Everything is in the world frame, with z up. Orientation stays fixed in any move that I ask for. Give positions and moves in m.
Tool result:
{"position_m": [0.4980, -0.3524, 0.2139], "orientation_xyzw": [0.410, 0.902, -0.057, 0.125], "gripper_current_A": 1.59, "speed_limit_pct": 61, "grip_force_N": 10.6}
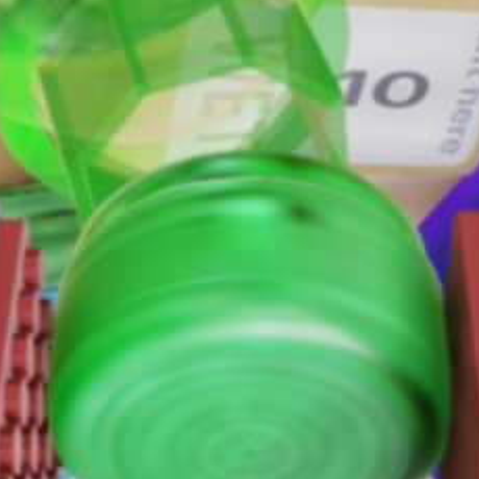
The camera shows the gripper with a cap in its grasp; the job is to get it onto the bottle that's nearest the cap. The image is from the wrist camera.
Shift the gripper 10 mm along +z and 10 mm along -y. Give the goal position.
[0.4980, -0.3624, 0.2239]
